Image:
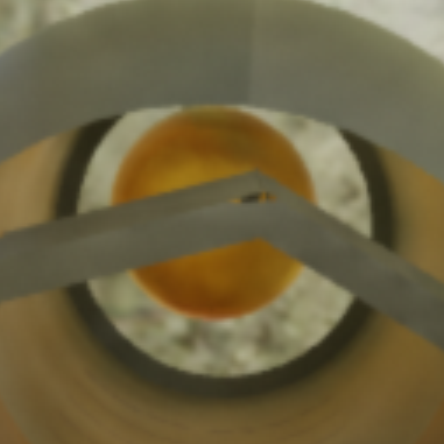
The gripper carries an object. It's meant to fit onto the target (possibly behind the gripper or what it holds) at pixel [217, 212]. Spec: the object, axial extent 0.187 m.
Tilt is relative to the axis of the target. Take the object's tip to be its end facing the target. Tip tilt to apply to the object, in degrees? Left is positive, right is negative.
+3°
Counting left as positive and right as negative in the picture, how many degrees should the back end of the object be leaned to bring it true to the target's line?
-3°
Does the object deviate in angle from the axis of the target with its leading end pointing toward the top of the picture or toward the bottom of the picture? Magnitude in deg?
0°
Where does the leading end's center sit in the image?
[223, 224]
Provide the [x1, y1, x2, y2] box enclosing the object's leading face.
[55, 55, 392, 398]
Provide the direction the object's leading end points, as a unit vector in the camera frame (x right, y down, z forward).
[0.03, 0.12, 0.99]
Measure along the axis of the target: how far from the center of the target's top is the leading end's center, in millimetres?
Unclear from nearly end-on: about 0 to 25 mm. A look from the side would settle it.
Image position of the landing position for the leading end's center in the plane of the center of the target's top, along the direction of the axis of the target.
[218, 216]
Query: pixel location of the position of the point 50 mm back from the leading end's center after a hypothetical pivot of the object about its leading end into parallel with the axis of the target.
[244, 255]
